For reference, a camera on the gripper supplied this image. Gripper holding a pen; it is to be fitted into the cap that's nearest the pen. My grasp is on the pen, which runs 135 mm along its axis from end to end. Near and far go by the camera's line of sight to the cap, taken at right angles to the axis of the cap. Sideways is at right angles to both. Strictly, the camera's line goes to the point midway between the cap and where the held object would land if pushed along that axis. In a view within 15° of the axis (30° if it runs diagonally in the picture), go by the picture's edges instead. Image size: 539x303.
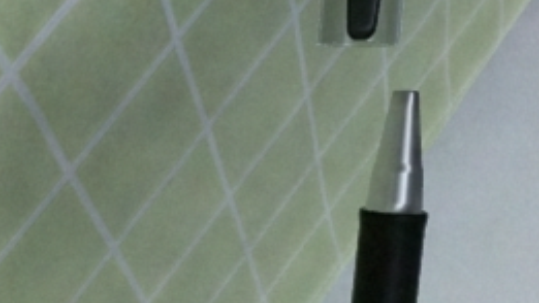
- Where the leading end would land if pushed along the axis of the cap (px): (410, 47)
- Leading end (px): (406, 90)
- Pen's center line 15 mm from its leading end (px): (393, 207)

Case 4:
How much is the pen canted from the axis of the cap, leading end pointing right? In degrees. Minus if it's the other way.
0

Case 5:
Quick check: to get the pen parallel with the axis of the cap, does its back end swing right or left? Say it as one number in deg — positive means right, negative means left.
0
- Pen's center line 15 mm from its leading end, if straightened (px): (394, 207)
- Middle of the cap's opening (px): (357, 44)

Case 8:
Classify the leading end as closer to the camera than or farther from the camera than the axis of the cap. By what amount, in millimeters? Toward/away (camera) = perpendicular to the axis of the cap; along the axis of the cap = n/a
Hard to tell from this view: somewhere between 8 mm closer and 8 mm farther. I'd look again from closer, or from another side.

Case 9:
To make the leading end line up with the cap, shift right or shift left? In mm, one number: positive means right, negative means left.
-6

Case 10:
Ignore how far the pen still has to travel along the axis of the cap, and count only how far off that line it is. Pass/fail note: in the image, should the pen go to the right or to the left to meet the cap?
To the left
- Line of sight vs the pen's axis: 89 deg
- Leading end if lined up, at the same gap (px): (353, 88)
